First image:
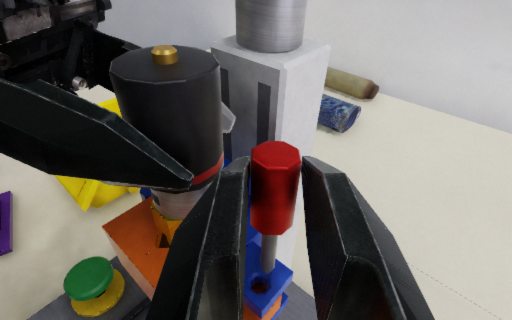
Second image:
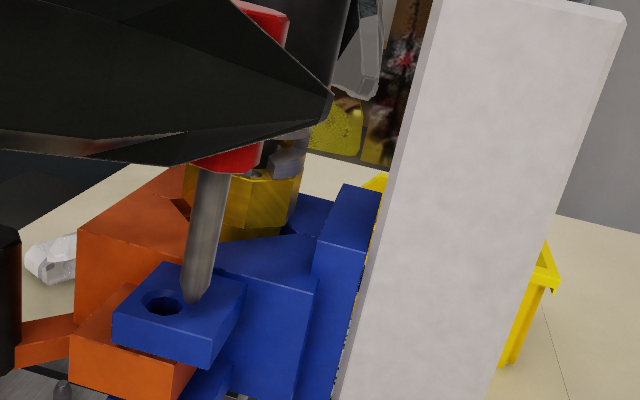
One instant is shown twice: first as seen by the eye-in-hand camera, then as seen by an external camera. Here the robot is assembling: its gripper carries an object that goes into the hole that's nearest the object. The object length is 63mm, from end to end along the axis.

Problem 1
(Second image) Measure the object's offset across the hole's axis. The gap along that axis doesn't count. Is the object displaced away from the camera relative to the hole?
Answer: No

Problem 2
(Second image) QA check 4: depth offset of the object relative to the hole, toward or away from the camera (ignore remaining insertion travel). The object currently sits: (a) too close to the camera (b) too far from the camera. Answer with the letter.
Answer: a

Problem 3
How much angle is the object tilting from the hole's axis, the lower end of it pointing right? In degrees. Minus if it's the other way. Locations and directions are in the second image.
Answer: -3

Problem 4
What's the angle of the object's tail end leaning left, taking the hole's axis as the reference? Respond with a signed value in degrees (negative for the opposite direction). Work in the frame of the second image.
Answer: -3
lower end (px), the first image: (266,271)
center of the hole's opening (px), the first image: (259,283)
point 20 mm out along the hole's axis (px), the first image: (260,257)
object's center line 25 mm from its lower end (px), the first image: (269,234)
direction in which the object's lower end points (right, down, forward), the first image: [-0.02, 0.80, 0.59]
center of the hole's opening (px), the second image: (164,302)
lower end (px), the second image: (190,302)
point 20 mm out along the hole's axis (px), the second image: (174,219)
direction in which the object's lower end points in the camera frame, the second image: [-0.24, 0.91, 0.35]
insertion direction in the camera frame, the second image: [-0.19, 0.91, 0.38]
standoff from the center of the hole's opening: 1.2 mm
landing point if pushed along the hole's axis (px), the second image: (190,307)
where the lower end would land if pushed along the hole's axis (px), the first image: (266,273)

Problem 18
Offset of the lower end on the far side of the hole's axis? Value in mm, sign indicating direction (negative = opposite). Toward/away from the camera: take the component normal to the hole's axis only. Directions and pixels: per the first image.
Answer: 4.9

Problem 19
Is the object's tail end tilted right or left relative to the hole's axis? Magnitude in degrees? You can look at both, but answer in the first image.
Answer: 0°
